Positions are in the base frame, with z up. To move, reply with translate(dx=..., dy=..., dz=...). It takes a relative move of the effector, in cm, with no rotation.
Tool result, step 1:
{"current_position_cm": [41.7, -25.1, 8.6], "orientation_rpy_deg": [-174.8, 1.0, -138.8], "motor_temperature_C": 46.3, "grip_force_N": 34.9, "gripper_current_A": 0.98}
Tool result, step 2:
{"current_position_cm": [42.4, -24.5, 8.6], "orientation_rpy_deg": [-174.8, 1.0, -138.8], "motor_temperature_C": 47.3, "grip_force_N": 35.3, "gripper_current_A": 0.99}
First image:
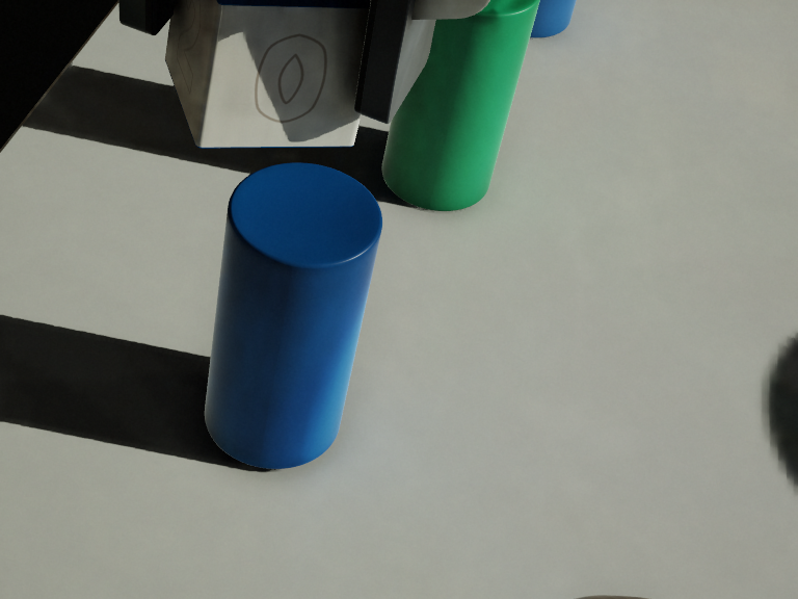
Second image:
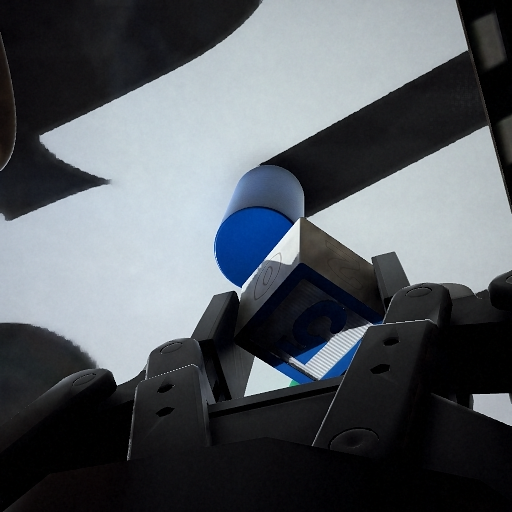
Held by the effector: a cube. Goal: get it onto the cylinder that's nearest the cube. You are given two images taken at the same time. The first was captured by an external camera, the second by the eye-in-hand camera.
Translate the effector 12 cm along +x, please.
translate(dx=12.0, dy=0.0, dz=0.0)
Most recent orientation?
[-174.8, 1.0, -138.8]
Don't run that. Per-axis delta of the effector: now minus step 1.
[0.7, 0.6, 0.0]
